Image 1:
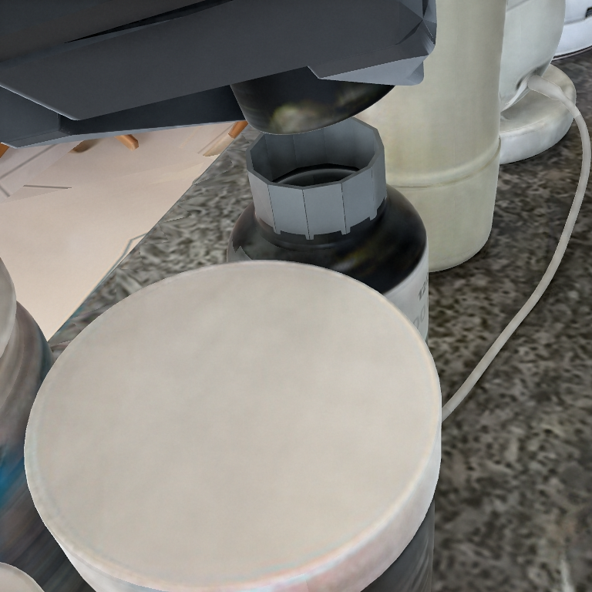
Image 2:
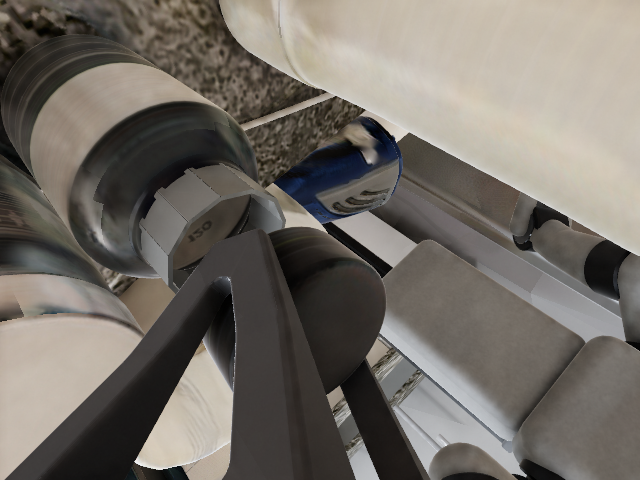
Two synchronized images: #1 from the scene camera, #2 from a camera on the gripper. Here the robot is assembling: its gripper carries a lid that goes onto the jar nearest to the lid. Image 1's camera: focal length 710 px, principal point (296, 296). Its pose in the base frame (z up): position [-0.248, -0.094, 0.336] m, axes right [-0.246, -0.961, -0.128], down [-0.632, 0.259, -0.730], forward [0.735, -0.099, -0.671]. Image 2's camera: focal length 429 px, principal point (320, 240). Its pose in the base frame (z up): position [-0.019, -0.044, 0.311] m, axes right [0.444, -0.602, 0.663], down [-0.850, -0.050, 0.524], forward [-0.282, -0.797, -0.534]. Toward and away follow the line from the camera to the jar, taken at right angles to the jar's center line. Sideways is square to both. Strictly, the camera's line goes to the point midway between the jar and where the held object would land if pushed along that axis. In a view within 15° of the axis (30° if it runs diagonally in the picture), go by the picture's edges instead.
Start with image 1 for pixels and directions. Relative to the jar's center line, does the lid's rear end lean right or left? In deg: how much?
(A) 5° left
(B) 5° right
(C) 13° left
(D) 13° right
C
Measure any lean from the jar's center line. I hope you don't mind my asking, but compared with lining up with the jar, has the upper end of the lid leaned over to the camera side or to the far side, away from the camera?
Far side
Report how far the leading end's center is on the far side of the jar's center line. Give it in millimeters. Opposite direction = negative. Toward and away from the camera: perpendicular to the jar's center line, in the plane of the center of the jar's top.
-2.4
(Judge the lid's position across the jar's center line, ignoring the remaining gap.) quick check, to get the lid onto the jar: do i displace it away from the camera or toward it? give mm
away from the camera, 2.4 mm
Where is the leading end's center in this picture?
(325, 86)
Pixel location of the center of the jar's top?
(313, 149)
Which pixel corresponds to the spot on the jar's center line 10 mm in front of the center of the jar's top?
(309, 118)
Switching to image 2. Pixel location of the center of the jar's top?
(231, 250)
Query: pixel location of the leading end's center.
(278, 299)
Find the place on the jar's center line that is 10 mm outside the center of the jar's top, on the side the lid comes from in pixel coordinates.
(250, 269)
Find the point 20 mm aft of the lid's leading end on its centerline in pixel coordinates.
(317, 342)
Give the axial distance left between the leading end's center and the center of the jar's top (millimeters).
20.0 mm
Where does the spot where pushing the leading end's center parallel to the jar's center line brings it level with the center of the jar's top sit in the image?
(239, 260)
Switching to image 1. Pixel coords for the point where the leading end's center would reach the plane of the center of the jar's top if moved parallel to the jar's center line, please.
(332, 151)
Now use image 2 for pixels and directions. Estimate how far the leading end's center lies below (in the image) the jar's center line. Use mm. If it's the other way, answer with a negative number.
0.6
